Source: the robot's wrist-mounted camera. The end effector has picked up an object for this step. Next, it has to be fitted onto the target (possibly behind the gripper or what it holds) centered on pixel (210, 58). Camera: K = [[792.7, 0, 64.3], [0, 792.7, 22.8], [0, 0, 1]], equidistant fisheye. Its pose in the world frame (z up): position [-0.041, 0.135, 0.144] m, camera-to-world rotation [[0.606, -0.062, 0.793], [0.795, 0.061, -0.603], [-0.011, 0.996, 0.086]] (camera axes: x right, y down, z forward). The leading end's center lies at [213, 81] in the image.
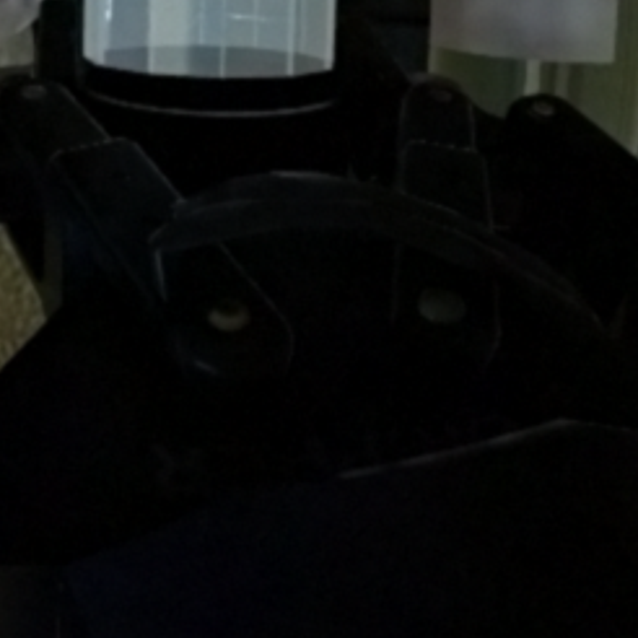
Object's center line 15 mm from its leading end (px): [210, 154]
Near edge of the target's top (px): [209, 77]
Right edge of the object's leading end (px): [352, 84]
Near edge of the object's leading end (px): [212, 116]
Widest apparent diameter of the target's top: 249 px
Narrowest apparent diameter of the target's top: 33 px
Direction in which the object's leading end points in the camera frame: [0.00, -0.99, -0.14]
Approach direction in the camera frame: [0.01, -1.00, -0.09]
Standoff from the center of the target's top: 4 mm
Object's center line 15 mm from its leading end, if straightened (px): [210, 155]
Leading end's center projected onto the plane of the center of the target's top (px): [214, 58]
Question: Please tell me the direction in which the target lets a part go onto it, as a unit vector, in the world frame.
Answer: [0.00, 0.00, -1.00]
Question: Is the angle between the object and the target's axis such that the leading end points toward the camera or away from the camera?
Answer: Toward
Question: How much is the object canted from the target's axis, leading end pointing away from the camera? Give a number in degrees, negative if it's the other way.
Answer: -3
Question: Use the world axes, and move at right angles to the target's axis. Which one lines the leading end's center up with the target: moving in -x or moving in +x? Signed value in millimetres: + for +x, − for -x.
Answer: -1
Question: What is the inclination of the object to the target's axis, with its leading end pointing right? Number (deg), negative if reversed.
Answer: 0
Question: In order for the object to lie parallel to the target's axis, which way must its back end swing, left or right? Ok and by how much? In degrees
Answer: 0°
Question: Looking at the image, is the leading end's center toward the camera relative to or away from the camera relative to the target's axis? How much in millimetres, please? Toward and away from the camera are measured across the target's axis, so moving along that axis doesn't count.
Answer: Can't tell exactly from this view: probably between 9 mm toward and 8 mm away. I'd look again from closer, or from another side.
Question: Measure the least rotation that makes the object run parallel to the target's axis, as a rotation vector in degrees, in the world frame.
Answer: [-1, -3, 0]
